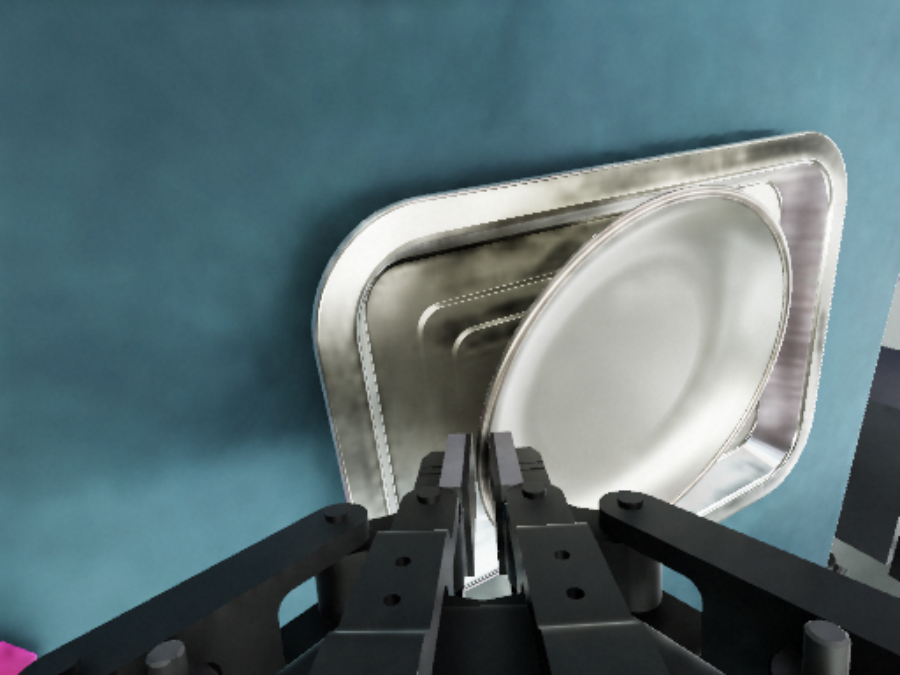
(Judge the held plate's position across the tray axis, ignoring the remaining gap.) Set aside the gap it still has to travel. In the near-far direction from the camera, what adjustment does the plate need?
Move it farther from the camera.

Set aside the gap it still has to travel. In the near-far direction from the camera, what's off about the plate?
It's too near the camera.

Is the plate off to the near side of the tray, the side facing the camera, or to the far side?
near

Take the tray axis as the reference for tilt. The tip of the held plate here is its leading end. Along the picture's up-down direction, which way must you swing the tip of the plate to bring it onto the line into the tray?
Downward

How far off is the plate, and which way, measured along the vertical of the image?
3 mm toward the top

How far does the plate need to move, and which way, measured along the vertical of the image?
3 mm toward the bottom

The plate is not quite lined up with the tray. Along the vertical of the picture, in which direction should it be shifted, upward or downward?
Downward

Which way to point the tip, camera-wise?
Away from the camera.
